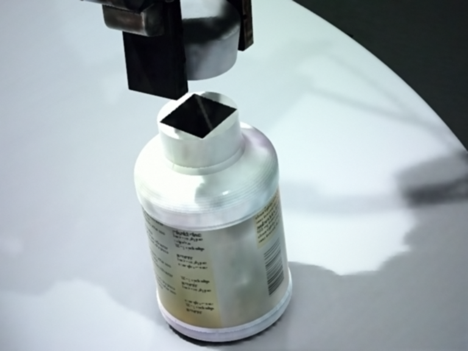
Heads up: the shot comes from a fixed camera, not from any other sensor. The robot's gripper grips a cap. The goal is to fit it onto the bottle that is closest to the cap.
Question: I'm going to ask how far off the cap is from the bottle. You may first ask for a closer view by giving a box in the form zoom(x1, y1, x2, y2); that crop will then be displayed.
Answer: zoom(120, 0, 310, 190)
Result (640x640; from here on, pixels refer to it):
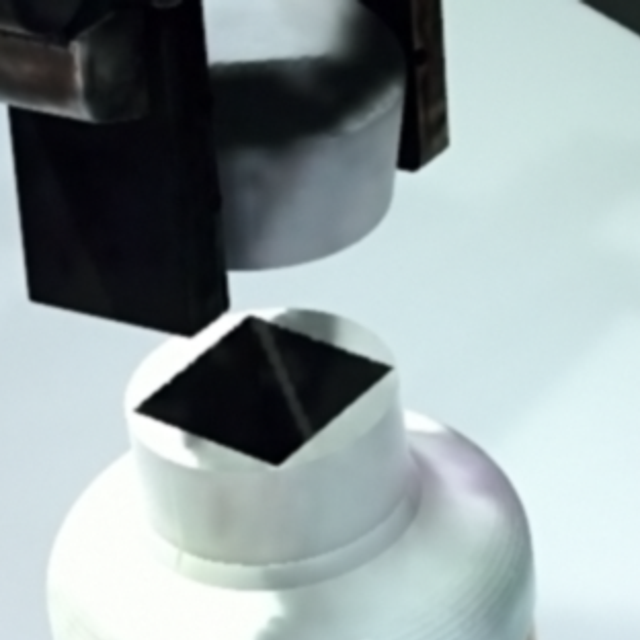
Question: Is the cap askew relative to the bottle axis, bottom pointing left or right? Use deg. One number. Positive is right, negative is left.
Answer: -12
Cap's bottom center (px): (212, 172)
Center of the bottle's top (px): (261, 388)
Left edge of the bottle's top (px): (123, 409)
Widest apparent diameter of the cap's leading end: 363 px
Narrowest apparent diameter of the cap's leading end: 189 px
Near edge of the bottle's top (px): (274, 470)
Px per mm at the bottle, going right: 9.0
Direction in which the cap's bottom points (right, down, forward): [-0.09, 0.80, 0.59]
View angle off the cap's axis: 59°
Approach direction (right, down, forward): [0.11, 0.78, 0.62]
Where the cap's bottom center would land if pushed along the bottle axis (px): (246, 389)
